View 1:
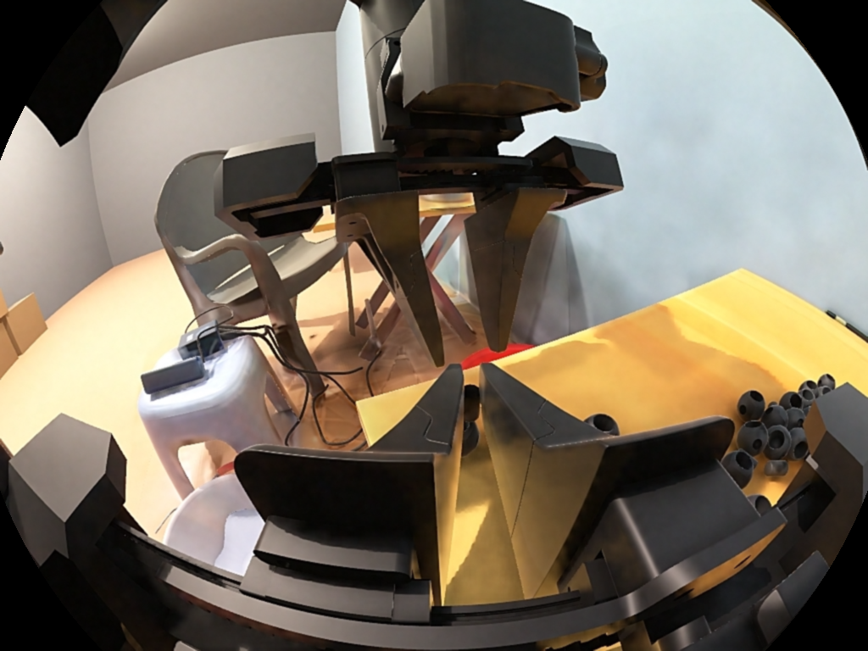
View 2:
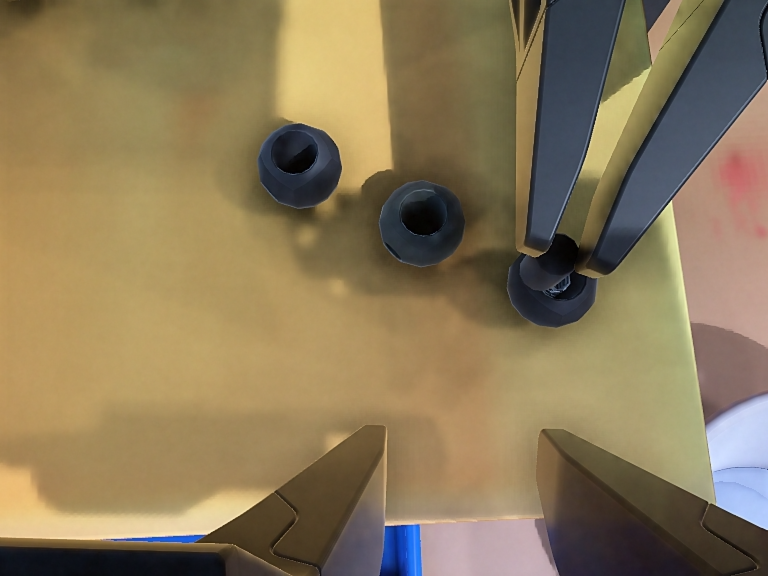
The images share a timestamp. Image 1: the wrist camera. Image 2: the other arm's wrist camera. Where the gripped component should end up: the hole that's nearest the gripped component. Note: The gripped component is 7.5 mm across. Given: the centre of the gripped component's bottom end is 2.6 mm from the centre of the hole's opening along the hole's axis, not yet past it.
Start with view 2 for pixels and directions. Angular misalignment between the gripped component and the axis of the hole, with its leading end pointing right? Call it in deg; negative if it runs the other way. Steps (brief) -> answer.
Leading end at [539, 271]
10 mm back along its center line: [553, 257]
If it were straight, that would be at [553, 259]
The difference has a component of 0.7 px right
At about 5.82 px/mm, that's 0.7 / 5.82 = 0.1 mm
Its tail end leans asin(0.1 / 10) = 1° that way, so its leading end points left
So: -1
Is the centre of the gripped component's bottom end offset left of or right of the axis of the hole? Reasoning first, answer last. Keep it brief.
Leading end at [539, 271], hole at [561, 276]
Gap along the axis ≈ 2.6 mm
Pushed straight in, it lands at [535, 274]
Its miss has a component of 25.2 px left
Scale that way ≈ 5.2 px/mm
Offset = 25.2 / 5.2 = 4.8 mm
So: Left
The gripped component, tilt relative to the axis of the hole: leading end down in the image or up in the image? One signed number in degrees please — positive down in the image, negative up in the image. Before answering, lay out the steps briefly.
Leading end at [539, 271]
10 mm back along its center line: [553, 257]
If it were straight, that would be at [553, 259]
The difference has a component of 1.9 px up in the image
At about 5.65 px/mm, that's 1.9 / 5.65 = 0.3 mm
Its tail end leans asin(0.3 / 10) = 2° that way, so its leading end points down in the image
So: 2
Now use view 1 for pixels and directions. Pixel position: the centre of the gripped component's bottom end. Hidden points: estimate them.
[469, 415]
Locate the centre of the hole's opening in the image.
[456, 423]
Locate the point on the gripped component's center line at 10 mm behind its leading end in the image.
[470, 396]
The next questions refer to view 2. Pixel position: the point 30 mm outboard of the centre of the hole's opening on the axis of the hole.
[618, 233]
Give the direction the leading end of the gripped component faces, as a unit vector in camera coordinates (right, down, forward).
[0.00, 0.22, 0.98]
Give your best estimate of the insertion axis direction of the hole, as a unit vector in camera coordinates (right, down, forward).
[0.01, 0.19, 0.98]
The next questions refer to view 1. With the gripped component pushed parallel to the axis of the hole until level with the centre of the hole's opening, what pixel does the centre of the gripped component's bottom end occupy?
[468, 419]
